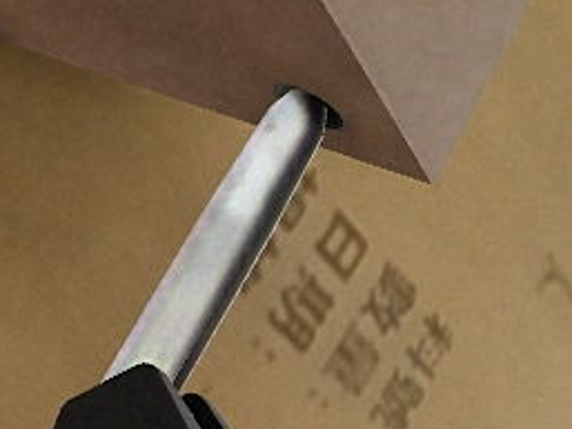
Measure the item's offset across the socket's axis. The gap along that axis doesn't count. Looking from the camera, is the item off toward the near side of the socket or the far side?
Near side
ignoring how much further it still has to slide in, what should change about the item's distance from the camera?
make it farther
